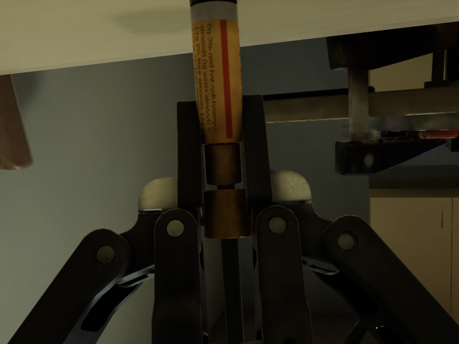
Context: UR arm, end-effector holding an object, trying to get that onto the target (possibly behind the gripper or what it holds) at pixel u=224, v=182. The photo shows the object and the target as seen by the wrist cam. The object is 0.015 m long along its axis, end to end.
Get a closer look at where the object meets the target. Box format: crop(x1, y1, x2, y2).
crop(170, 170, 270, 270)
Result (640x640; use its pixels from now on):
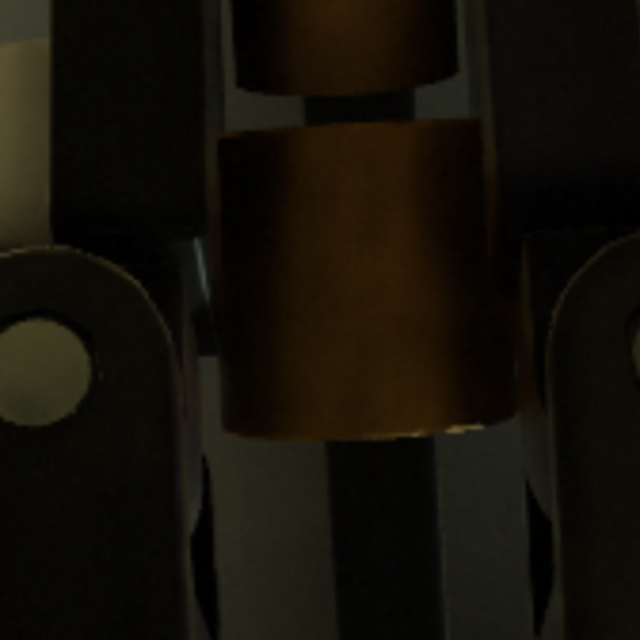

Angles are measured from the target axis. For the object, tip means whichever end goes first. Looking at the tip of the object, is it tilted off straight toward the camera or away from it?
Away

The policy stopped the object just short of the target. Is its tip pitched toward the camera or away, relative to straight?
Its tip is pitched away from the camera.

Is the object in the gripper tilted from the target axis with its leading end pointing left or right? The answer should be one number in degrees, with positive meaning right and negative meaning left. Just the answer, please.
0
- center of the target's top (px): (347, 77)
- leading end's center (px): (352, 126)
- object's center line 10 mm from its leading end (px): (364, 320)
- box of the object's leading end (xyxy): [205, 116, 500, 135]
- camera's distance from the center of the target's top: 13.2 cm
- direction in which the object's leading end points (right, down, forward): [-0.06, -1.00, 0.06]
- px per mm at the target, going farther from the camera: 2.9
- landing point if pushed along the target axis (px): (350, 77)
